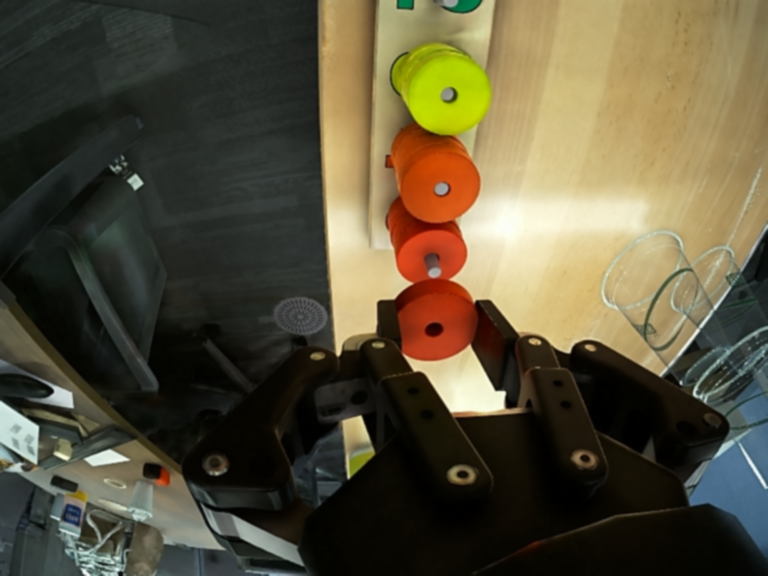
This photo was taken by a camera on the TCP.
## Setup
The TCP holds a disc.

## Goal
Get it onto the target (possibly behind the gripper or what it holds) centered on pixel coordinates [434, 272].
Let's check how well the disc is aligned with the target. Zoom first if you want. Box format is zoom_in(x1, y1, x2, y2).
zoom_in(350, 240, 490, 380)
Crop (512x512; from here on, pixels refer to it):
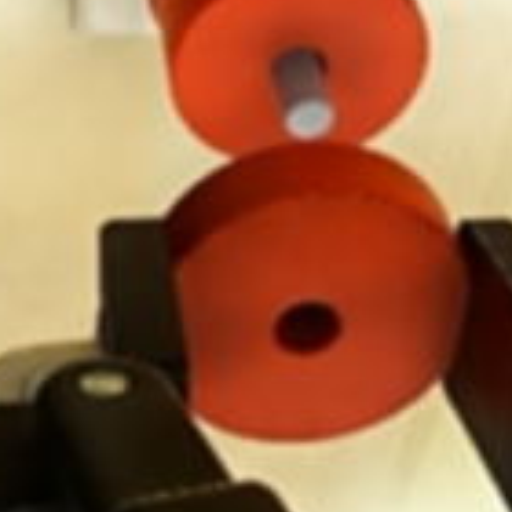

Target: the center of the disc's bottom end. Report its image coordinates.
(300, 271)

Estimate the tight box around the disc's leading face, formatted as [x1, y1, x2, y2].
[142, 139, 453, 387]

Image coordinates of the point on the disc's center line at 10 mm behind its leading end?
(313, 326)

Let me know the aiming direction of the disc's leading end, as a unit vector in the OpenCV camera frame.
[-0.05, -0.56, 0.83]

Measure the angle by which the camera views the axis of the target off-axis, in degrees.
43.3

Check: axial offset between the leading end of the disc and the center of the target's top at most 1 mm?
no

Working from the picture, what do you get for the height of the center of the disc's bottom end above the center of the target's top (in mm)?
29.8

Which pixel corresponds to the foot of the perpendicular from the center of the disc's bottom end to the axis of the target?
(357, 285)

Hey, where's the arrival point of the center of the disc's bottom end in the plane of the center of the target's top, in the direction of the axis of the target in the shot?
(257, 105)

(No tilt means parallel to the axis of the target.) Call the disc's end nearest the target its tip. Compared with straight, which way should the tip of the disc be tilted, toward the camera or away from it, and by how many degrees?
Toward the camera, 9.7°

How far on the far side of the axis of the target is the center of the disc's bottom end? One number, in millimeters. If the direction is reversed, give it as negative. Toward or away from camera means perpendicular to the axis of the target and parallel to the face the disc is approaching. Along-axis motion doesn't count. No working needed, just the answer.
-5.1

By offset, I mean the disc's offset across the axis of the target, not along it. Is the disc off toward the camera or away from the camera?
toward the camera
